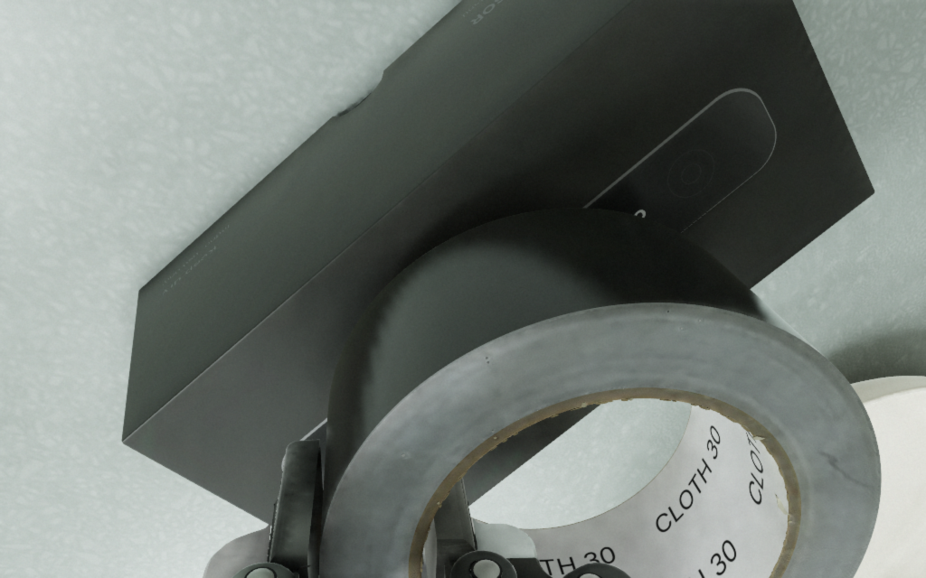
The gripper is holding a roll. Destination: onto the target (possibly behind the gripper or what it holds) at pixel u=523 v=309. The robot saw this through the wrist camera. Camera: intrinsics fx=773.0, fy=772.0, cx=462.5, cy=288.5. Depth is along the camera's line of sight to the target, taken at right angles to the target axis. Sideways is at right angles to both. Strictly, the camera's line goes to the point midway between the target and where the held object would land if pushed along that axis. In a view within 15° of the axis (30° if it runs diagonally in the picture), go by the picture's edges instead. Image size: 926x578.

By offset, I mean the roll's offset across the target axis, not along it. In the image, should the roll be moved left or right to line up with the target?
Right
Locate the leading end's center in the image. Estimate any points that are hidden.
x=551, y=416
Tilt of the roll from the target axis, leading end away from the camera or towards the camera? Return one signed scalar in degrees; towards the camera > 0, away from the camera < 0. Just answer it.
-10
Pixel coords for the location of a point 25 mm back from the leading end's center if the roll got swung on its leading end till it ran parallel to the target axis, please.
x=590, y=485
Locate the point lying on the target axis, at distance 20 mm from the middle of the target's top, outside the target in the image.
x=549, y=351
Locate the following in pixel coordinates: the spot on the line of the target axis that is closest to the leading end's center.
x=558, y=365
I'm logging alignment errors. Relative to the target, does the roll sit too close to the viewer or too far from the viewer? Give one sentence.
It sits too far from the viewer.
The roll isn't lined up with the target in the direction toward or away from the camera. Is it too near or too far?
Too far
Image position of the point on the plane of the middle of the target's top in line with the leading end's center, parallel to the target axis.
x=518, y=358
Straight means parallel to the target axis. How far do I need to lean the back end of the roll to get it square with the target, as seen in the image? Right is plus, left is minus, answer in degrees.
5°
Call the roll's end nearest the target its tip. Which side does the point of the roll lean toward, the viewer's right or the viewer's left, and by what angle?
The viewer's right, 5°
